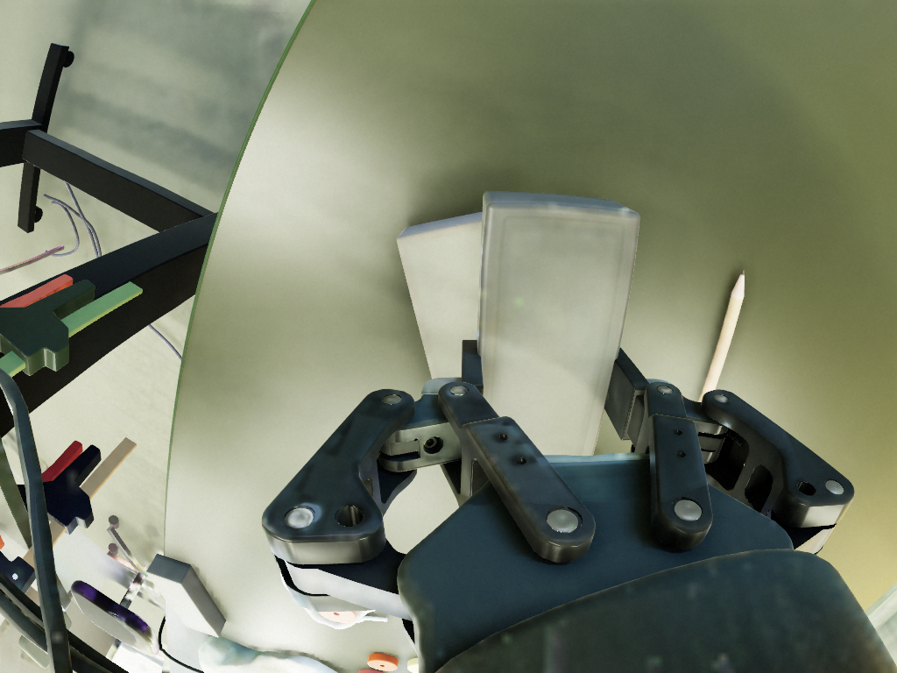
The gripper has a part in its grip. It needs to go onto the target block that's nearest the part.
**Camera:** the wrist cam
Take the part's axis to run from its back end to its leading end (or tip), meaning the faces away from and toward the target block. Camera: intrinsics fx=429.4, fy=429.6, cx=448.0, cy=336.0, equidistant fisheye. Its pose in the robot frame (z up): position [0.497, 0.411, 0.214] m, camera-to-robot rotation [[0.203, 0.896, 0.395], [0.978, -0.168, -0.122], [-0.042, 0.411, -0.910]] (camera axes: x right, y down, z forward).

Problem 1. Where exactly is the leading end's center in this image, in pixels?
x=535, y=345
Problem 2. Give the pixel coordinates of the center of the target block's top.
x=475, y=353
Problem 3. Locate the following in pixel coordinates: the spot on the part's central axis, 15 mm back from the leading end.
x=540, y=363
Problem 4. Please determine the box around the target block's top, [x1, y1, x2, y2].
[395, 217, 538, 457]
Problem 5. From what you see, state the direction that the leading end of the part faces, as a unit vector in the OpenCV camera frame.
[0.04, -0.44, 0.90]
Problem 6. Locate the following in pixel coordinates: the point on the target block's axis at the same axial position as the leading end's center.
x=476, y=378
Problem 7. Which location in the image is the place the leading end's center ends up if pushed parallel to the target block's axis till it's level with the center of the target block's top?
x=528, y=323
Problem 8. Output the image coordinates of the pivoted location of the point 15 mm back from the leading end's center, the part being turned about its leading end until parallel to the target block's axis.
x=540, y=362
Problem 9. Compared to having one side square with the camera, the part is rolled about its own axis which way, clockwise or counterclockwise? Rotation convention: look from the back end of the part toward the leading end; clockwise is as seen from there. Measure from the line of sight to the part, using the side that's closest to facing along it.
clockwise
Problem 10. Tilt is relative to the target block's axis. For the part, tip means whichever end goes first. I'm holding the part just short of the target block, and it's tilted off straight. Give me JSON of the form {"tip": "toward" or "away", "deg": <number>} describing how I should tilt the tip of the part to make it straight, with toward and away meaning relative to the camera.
{"tip": "away", "deg": 1.8}
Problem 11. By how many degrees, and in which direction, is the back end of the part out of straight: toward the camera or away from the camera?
1.8°, away from the camera
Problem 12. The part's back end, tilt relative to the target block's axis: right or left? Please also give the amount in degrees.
left, 0.4°
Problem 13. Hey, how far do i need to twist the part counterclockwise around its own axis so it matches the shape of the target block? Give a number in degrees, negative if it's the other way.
12.8
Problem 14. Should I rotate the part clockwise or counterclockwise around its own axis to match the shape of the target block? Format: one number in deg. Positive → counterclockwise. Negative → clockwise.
12.8
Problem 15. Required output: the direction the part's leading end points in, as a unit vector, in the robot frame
[-0.03, 0.01, -1.00]
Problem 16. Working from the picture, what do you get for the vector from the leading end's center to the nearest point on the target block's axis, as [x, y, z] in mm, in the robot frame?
[11.0, -27.2, 0.0]
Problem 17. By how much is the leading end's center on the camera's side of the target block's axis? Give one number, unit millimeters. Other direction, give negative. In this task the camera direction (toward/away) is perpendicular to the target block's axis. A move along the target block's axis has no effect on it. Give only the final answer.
11.1
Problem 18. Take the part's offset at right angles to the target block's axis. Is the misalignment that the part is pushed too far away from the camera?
No
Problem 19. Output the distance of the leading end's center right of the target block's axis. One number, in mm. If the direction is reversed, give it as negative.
27.2
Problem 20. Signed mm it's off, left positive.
-27.2 mm
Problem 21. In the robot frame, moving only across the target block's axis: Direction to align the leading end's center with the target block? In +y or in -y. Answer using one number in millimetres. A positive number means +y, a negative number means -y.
-27.2
